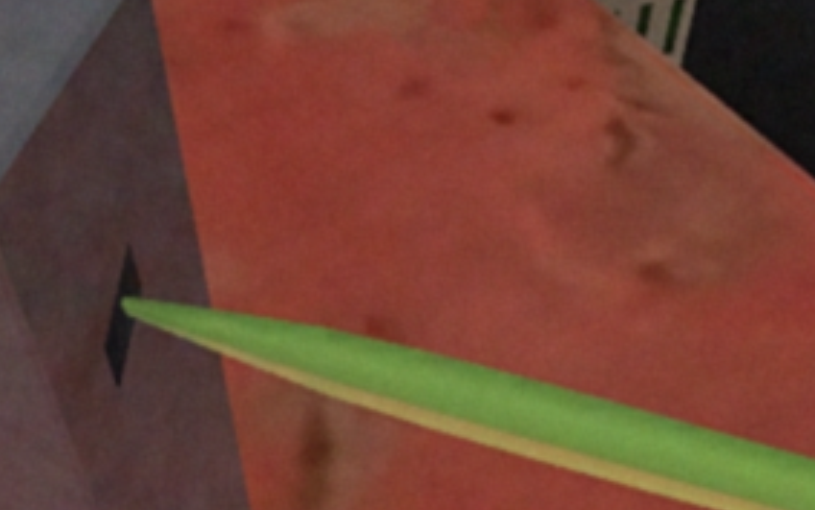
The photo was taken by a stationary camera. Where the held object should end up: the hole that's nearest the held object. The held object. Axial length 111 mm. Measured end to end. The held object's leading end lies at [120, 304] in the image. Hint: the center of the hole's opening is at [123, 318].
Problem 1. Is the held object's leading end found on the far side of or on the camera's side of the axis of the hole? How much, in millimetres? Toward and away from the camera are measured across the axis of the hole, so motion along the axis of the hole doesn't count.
2 mm to the camera's side
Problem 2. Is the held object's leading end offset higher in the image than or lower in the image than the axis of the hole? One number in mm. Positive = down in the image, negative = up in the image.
-1
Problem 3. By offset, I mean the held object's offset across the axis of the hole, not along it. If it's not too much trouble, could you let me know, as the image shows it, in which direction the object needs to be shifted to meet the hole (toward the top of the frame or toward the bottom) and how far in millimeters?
Toward the bottom of the frame, 1 mm
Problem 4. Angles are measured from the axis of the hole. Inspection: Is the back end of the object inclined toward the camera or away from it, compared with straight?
The back end is inclined 3.6° toward the camera.
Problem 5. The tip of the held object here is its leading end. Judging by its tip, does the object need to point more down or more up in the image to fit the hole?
up
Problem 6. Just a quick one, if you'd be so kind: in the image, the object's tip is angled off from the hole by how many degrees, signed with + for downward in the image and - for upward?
+2.6°
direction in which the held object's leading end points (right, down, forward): [-0.96, -0.27, 0.10]
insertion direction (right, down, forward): [-0.95, -0.31, 0.04]
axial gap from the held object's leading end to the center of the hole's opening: 0 mm
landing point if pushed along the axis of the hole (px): [113, 301]
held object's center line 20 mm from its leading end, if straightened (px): [450, 413]
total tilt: 4.4°
